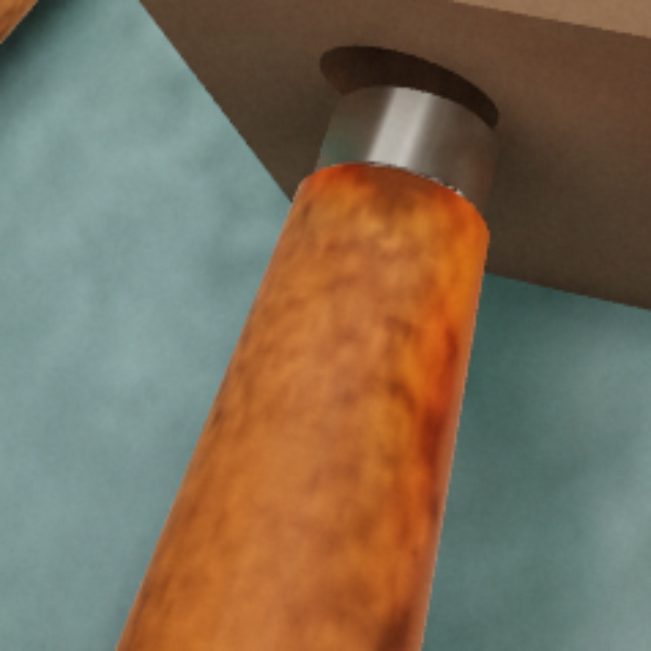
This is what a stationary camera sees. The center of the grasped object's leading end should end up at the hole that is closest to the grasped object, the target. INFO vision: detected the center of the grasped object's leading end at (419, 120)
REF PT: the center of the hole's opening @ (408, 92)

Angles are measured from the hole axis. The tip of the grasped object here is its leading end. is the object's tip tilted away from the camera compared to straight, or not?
yes

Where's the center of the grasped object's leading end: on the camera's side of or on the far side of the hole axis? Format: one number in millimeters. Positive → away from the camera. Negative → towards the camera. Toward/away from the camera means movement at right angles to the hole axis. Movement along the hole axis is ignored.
-0.6

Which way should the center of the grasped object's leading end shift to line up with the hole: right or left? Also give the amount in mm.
Left, 2.0 mm
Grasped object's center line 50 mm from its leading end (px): (284, 604)
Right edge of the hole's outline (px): (498, 123)
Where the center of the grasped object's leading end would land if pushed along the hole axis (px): (427, 96)
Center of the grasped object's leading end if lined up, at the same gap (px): (400, 115)
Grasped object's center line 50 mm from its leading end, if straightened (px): (252, 606)
